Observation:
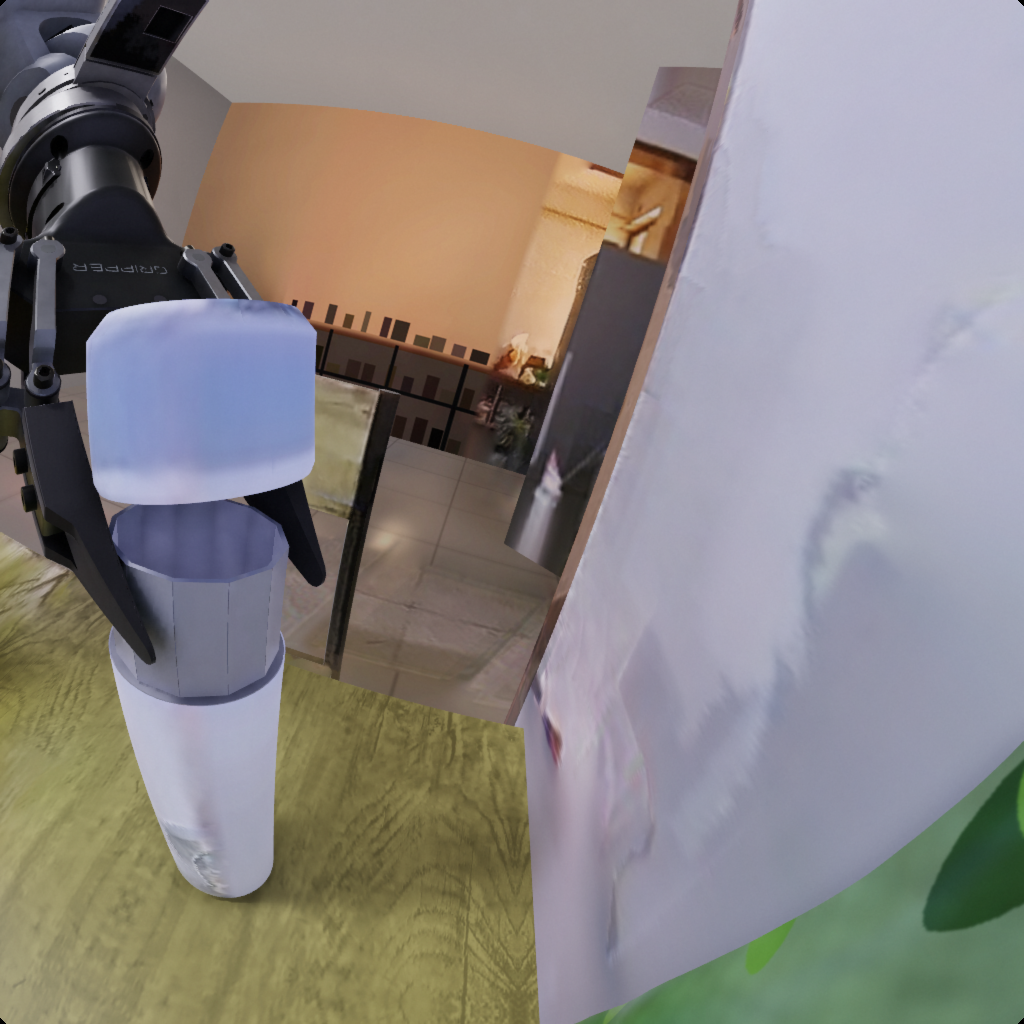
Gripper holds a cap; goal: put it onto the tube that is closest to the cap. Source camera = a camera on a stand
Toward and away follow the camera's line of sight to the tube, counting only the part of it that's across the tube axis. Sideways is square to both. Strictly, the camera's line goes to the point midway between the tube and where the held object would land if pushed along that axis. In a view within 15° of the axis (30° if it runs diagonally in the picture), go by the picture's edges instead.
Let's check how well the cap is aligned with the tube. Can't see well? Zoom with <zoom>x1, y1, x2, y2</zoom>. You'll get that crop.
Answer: <zoom>0, 230, 410, 640</zoom>
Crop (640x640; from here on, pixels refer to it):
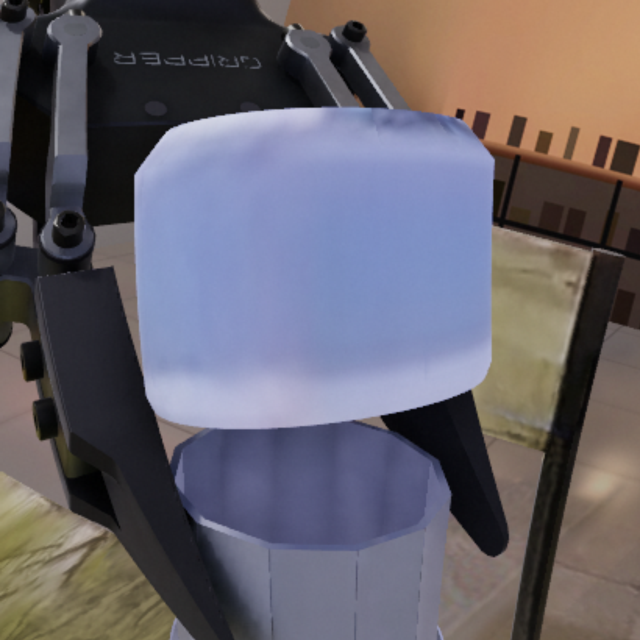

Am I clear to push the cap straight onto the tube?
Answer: No. Tilt the cap's top 10 deg right and 9 deg closer to the camera, pivoting on its bottom. Shift the cap 2 mm farther from the camera. Then slide it straight on.
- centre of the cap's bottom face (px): (318, 380)
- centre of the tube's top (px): (308, 470)
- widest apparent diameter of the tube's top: 283 px
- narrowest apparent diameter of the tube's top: 138 px
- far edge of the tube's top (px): (312, 412)
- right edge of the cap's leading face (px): (487, 366)
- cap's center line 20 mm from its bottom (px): (313, 237)
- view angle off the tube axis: 63 deg
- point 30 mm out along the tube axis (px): (328, 275)
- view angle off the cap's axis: 79 deg
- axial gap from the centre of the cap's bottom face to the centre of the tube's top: 15 mm
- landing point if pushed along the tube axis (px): (311, 477)
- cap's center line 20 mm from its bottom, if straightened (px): (337, 241)
